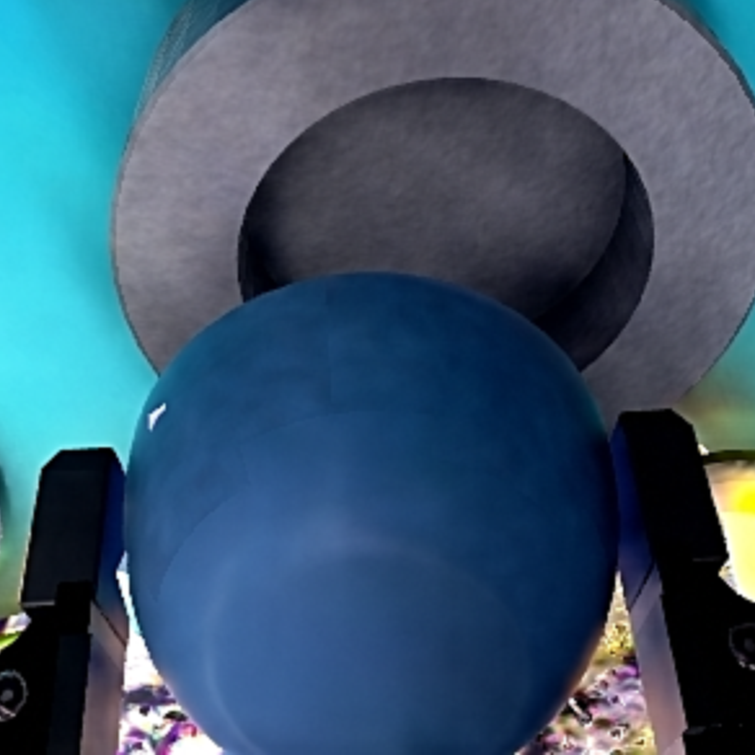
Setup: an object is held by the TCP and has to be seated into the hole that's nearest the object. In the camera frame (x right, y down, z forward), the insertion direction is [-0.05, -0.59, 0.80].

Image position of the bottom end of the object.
(370,488)
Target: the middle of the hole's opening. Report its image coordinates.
(446,269)
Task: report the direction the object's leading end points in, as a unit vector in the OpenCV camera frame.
[-0.03, -0.42, 0.91]
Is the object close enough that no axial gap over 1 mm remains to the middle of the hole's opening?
No
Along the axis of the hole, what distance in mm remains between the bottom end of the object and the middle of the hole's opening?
37 mm
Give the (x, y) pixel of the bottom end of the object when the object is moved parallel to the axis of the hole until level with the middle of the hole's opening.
(361,311)
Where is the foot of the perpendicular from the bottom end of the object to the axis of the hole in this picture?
(474,441)
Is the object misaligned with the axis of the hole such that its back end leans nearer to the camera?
Yes
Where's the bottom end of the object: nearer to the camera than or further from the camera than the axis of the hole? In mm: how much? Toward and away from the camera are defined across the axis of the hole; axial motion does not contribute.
7 mm further
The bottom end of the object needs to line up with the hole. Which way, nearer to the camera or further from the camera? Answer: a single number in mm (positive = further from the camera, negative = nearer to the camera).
-7
